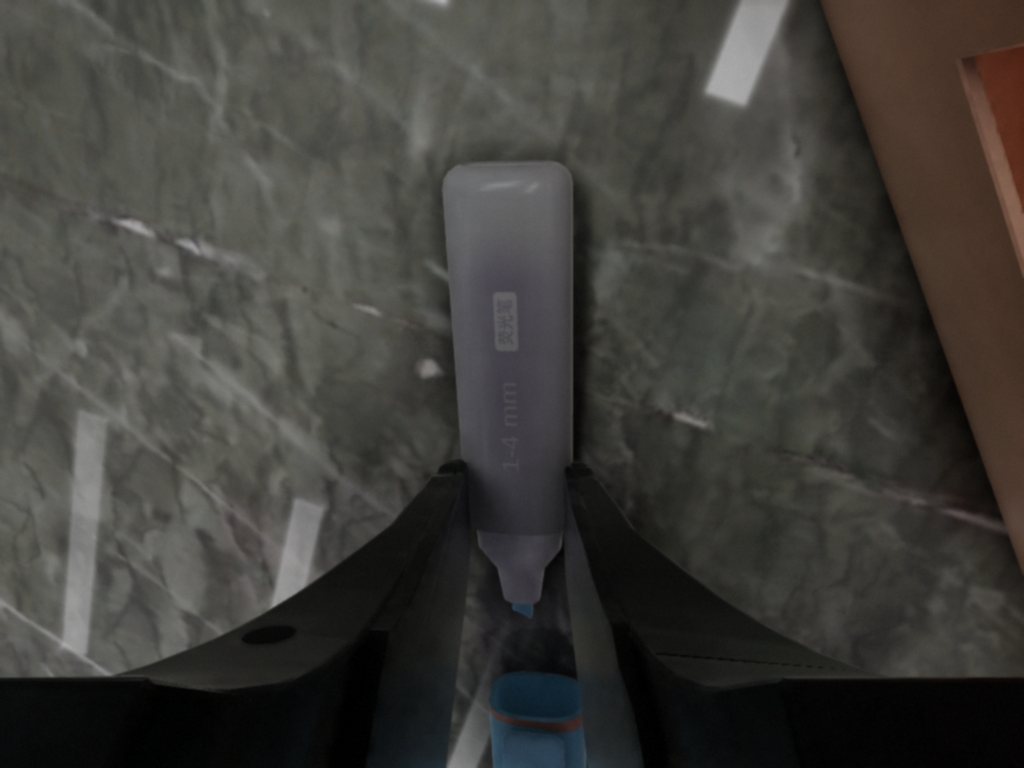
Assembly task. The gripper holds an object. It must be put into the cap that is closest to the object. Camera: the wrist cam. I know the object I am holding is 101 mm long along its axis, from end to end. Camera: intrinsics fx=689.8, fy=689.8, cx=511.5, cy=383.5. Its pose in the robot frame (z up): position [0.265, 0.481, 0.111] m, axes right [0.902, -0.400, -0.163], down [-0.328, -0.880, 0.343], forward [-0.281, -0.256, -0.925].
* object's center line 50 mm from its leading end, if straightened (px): x=519, y=418
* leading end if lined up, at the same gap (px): x=535, y=624

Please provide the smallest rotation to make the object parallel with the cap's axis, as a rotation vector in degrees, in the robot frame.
[-3, 1, 1]

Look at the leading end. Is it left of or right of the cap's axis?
left

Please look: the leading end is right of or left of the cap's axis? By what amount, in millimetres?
left, 2 mm

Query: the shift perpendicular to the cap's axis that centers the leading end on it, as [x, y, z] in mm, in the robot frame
[2.3, -0.9, 2.8]
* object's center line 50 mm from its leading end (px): x=520, y=424

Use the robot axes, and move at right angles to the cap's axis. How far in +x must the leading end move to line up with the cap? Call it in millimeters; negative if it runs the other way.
2
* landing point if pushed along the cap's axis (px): x=529, y=686

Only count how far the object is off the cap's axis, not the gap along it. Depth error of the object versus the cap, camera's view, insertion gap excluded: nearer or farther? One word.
farther

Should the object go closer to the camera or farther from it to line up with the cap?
Closer

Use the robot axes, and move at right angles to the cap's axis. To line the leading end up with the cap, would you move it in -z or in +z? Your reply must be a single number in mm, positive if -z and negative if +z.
-3
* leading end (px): x=526, y=615

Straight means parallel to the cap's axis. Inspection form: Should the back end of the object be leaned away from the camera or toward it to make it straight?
The back end should be leaned 3° away from the camera.

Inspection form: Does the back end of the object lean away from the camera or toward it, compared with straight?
The back end leans 3° toward the camera.
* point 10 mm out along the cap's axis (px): x=536, y=662
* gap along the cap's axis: 21 mm
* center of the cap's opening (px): x=537, y=695
